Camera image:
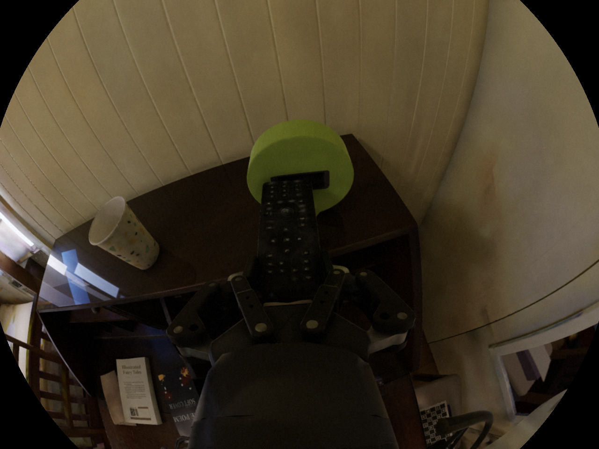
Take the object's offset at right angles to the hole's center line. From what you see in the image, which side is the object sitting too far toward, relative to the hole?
The left

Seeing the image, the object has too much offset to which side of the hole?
The left

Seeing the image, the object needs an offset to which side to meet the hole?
The right

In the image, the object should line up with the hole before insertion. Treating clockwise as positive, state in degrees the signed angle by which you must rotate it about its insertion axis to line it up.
-4°

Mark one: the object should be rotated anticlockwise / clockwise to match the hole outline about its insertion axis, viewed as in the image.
anticlockwise

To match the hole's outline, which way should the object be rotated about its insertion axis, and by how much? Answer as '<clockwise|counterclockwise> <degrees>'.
counterclockwise 4
